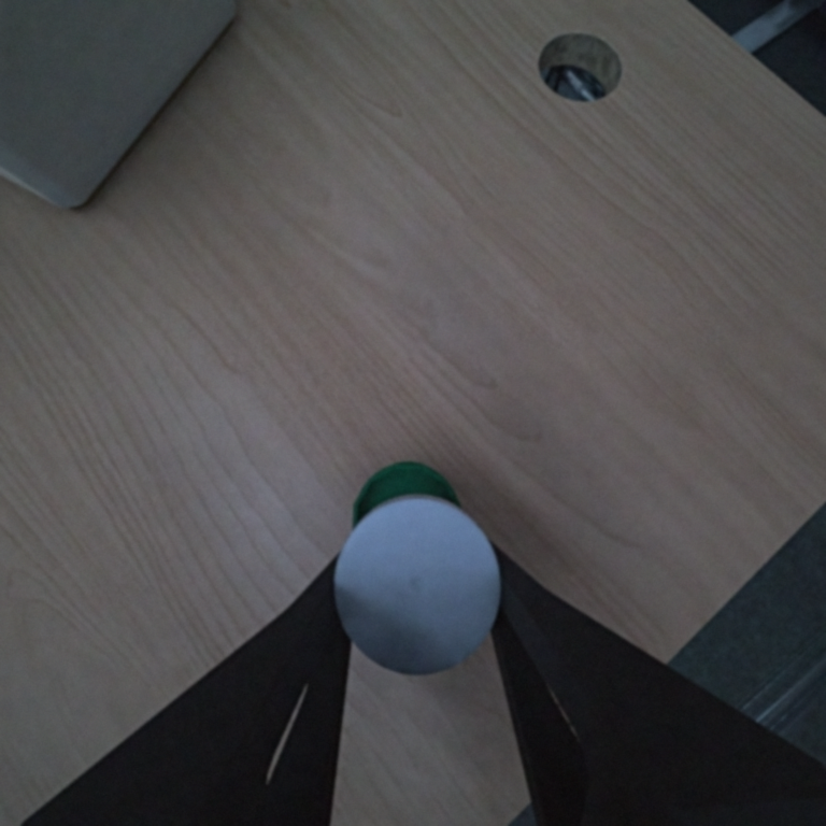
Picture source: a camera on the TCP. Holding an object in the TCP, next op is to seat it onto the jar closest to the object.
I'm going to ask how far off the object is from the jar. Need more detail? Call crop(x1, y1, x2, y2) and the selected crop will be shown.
crop(180, 360, 530, 710)
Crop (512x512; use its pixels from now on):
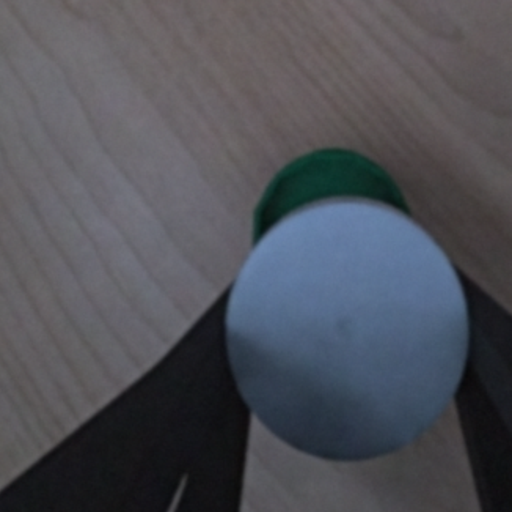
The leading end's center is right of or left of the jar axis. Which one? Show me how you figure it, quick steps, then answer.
Leading end at [346, 311], jar at [331, 233]
Gap along the axis ≈ 14.6 mm
Pushed straight on, it lands at [345, 291]
Its miss has a component of 13.6 px right
Scale that way ≈ 4.68 px/mm
Offset = 13.6 / 4.68 = 2.9 mm
Final answer: Right
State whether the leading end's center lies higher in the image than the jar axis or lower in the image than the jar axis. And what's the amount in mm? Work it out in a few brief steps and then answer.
Leading end at [346, 311], jar at [331, 233]
Gap along the axis ≈ 14.6 mm
Pushed straight on, it lands at [345, 291]
Its miss has a component of 57.7 px down in the image
Scale that way ≈ 4.91 px/mm
Offset = 57.7 / 4.91 = 11.8 mm
Final answer: Lower, 11.8 mm
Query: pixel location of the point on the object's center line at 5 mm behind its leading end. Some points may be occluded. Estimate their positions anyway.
[347, 319]
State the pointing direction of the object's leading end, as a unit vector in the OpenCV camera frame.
[0.00, 0.16, 0.99]
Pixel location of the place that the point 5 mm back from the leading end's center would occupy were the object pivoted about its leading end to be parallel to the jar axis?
[347, 319]
